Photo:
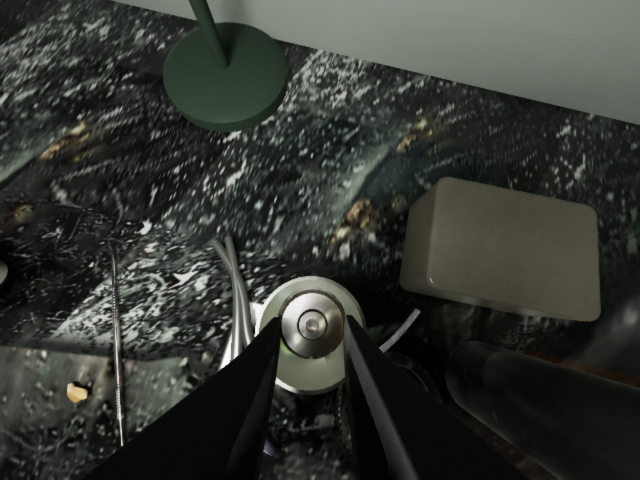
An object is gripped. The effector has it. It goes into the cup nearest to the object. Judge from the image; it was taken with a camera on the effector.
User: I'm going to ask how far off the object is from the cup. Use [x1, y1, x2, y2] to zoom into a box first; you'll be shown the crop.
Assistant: [220, 190, 440, 410]
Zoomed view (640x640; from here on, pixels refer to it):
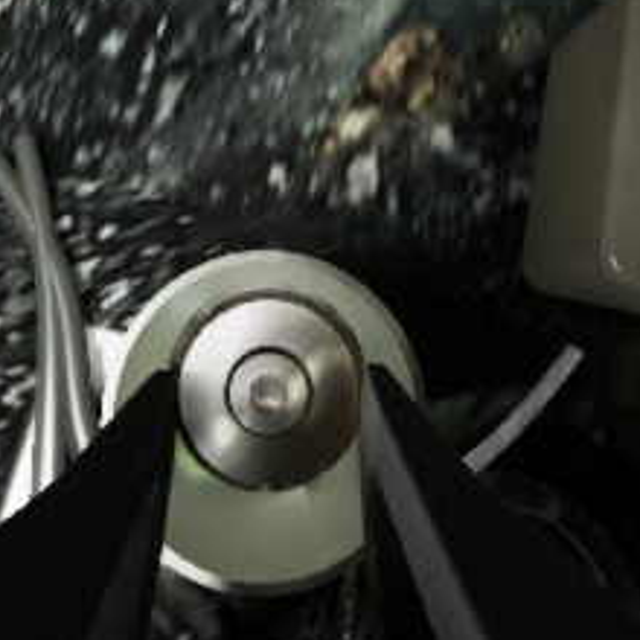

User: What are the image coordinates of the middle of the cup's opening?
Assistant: (265, 414)

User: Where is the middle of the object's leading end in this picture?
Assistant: (269, 384)

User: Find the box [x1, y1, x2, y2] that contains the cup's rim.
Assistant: [112, 261, 415, 583]

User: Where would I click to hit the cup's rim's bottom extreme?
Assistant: (264, 584)

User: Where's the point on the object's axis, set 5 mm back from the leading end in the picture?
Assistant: (268, 390)

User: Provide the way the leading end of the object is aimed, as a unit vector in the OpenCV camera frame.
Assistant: [-0.02, 0.12, 0.99]

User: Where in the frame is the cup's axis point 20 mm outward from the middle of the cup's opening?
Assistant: (264, 433)

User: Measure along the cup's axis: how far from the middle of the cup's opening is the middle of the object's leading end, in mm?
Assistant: Can't tell exactly from nearly end-on: probably 5 to 20 mm. A side view would settle it.

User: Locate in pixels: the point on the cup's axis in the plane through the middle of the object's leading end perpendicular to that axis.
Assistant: (264, 429)

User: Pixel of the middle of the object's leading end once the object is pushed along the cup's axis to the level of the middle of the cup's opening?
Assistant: (269, 374)

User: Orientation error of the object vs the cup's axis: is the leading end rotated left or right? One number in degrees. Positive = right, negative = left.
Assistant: 0

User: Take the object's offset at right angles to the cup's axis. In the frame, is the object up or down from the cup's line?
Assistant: It's up from the line in the frame.

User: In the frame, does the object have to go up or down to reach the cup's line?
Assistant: It has to go down in the frame.

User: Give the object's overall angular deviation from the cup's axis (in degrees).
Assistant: 6°
